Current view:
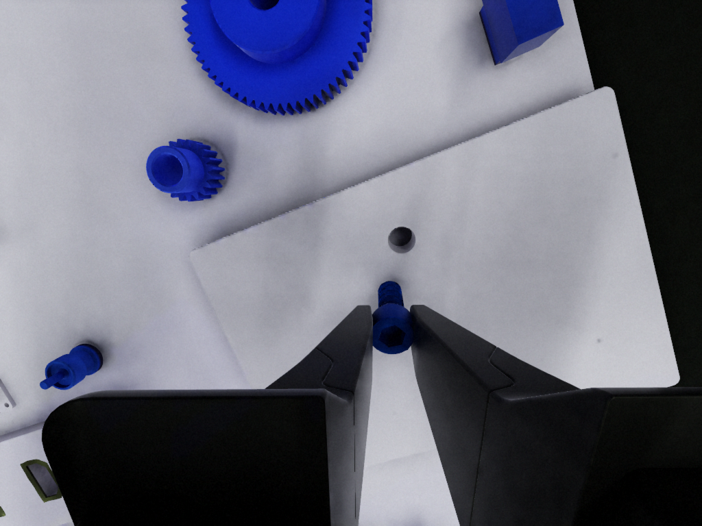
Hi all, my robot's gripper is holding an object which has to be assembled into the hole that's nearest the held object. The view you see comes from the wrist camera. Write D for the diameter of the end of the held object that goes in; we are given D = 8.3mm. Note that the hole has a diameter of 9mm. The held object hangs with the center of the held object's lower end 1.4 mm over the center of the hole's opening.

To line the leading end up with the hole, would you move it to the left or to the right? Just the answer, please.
Right
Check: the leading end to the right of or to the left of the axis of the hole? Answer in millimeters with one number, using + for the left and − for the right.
3.7
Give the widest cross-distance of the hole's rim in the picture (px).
27 px
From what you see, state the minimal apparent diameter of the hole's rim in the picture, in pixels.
26 px
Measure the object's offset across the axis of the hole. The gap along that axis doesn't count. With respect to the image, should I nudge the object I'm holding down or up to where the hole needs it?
up
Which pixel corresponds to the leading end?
[389, 290]
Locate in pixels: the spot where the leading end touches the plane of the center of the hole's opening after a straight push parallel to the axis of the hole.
[389, 289]
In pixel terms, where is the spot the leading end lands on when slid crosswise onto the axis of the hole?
[401, 240]
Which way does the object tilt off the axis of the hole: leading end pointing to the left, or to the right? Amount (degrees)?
Left, 1°
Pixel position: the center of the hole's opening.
[401, 240]
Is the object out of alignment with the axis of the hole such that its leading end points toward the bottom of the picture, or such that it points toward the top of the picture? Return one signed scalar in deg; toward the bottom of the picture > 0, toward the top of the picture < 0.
-10
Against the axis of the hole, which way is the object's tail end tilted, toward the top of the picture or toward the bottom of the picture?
Down
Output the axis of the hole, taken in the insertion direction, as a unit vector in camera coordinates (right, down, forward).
[0.09, -0.22, 0.97]
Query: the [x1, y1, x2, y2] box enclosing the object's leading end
[378, 280, 401, 300]
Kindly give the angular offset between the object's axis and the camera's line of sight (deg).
28°
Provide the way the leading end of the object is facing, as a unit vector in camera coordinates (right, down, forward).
[0.07, -0.39, 0.92]
